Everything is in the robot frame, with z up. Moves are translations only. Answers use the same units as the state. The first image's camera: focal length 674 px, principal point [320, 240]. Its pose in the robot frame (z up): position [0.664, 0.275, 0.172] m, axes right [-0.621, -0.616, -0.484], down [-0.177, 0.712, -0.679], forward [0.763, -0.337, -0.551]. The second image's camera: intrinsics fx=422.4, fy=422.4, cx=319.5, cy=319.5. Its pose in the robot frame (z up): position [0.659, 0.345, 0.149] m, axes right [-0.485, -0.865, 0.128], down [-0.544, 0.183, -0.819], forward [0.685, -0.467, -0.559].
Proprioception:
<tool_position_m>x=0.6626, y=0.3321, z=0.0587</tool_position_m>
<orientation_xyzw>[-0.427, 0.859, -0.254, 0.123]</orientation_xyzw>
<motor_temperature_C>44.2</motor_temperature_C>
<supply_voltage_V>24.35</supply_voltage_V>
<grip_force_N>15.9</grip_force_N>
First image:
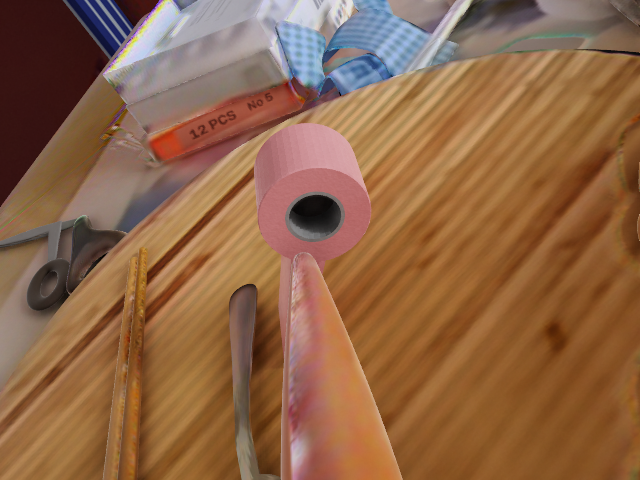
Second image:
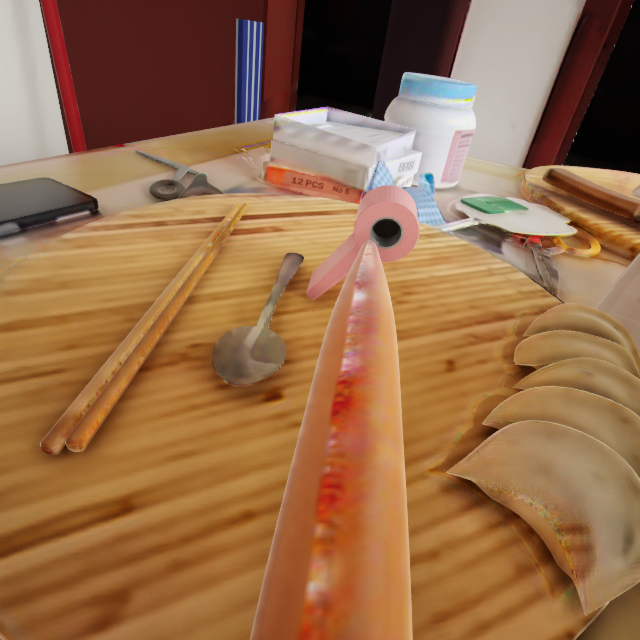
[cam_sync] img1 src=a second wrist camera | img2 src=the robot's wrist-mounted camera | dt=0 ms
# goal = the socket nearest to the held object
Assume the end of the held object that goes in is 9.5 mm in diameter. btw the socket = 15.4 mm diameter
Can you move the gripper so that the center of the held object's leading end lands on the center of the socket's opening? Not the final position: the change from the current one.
x=0.0035, y=-0.0121, z=0.0035
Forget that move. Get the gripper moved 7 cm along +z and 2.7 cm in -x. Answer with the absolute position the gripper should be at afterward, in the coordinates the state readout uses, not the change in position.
x=0.6356, y=0.3321, z=0.1287
